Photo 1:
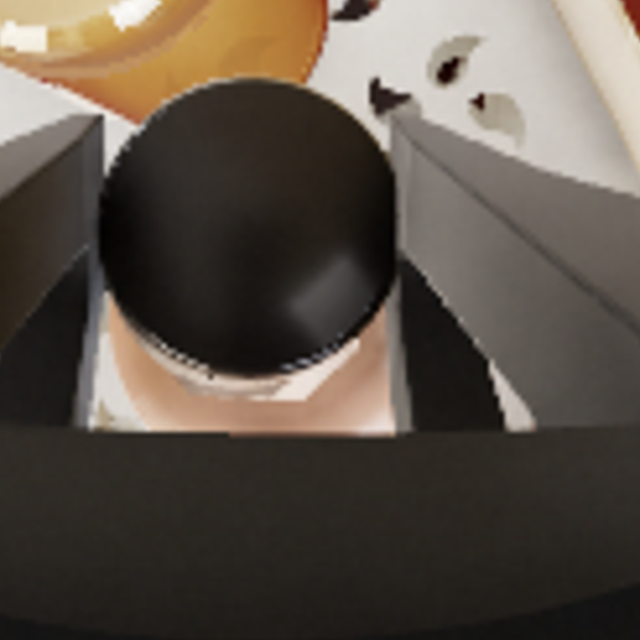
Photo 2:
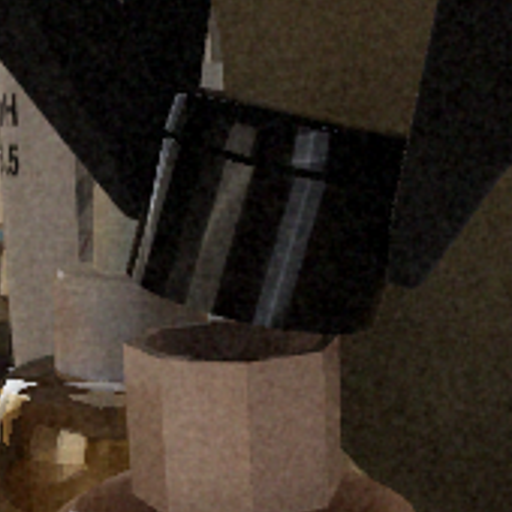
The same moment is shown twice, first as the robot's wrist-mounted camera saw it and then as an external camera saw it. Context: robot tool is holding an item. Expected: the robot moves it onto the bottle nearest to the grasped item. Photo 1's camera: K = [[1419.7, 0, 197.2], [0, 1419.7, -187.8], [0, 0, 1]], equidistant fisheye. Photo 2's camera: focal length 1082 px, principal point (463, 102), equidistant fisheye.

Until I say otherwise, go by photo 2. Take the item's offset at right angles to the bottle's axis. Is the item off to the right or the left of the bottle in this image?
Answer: The right
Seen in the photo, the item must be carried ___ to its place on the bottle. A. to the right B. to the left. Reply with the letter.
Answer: B
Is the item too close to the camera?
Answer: No.
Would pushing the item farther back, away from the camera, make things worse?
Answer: Yes
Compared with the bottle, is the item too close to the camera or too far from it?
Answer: Too far
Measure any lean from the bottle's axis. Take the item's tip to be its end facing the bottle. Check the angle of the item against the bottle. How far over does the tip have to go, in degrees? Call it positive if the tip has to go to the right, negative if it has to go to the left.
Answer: +12°
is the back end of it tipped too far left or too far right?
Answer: right
